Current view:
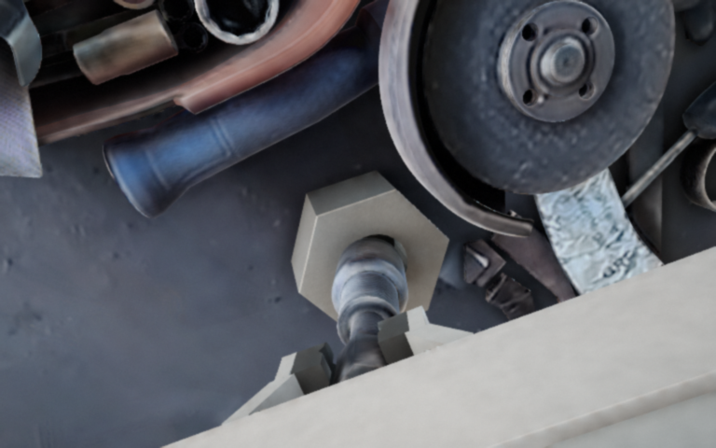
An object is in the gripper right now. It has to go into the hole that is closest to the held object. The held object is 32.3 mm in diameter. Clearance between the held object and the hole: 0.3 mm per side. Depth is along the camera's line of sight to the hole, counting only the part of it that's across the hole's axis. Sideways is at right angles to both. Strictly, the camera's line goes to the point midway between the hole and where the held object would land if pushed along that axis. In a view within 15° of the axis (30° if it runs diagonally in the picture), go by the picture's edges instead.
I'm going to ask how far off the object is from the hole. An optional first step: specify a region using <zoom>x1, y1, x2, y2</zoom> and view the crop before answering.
<zoom>280, 208, 520, 448</zoom>
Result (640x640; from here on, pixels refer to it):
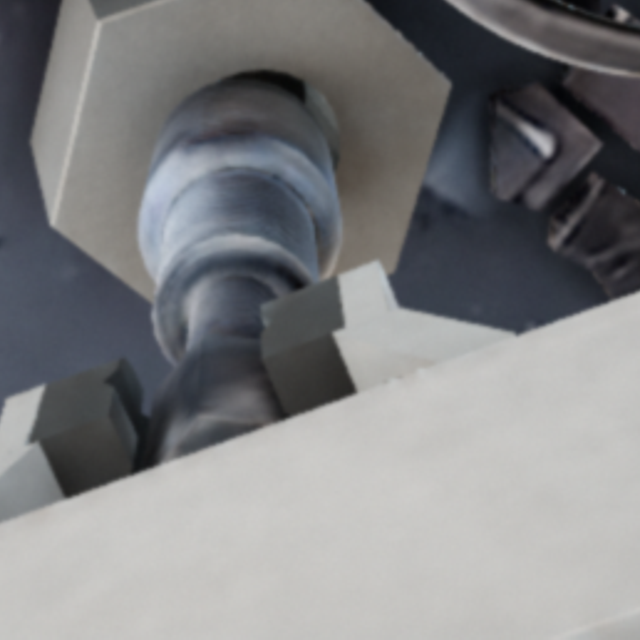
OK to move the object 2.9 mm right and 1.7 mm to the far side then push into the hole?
No. Swing the object's back end 9° right and 11° to the far side, pivoting on its leading end. Then make that move, and push it straight in.
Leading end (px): [241, 163]
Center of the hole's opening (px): [254, 154]
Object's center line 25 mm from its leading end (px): [240, 211]
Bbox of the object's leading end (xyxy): [153, 77, 329, 246]
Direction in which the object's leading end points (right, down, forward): [0.03, -0.24, 0.97]
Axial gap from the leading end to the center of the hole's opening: 3.8 mm
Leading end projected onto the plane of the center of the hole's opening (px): [236, 155]
